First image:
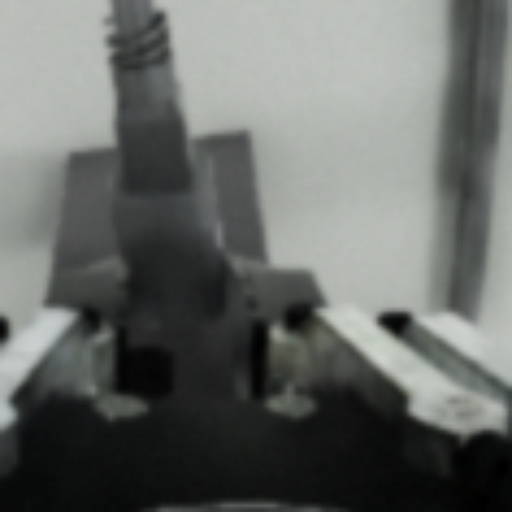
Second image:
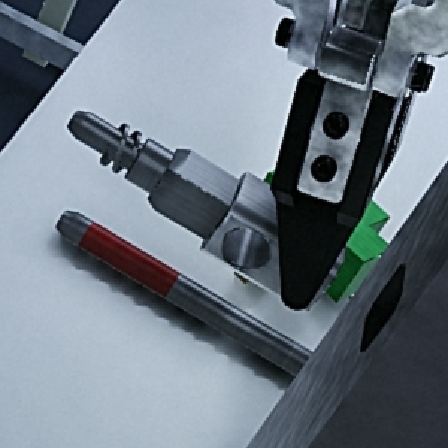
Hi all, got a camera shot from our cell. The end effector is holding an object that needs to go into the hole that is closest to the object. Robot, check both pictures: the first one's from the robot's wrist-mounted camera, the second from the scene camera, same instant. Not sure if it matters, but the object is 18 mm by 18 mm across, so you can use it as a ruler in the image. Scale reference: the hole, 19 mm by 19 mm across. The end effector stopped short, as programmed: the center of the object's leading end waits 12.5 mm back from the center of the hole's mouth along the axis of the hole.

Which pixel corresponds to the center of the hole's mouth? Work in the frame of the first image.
(124, 377)
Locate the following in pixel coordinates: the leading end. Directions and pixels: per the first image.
(180, 297)
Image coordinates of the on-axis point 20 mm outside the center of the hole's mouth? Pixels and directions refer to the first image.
(108, 292)
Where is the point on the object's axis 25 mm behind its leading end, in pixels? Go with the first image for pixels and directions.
(162, 189)
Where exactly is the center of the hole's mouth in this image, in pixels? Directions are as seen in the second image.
(383, 307)
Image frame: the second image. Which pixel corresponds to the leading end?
(327, 273)
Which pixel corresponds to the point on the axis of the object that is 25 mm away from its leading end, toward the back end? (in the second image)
(237, 219)
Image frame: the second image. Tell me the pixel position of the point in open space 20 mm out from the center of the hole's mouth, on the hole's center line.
(305, 266)
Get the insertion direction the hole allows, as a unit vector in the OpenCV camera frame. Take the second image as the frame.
[0.88, 0.47, 0.11]
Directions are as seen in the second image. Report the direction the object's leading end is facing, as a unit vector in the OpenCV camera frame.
[0.84, 0.52, 0.15]
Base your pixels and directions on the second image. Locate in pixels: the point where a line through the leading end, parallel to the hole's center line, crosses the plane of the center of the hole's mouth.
(372, 297)
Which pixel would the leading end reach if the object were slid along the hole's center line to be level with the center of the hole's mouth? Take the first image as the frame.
(187, 349)
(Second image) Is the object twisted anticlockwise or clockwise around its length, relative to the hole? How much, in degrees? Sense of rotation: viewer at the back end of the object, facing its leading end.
1° clockwise
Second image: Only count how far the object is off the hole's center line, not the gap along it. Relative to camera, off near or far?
Far
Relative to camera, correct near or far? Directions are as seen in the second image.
Near
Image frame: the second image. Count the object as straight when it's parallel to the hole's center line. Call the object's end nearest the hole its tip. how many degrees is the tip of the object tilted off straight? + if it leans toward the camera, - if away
-3°
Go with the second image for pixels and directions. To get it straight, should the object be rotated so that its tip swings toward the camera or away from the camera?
Toward the camera
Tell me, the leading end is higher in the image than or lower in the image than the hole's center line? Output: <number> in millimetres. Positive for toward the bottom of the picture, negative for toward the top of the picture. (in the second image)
-1
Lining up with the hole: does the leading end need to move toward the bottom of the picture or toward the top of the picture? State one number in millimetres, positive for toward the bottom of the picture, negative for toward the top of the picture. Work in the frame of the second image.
+1
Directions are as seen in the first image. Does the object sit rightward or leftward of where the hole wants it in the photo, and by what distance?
Rightward, 13 mm
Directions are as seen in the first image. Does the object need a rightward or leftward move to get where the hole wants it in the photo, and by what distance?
Leftward, 13 mm
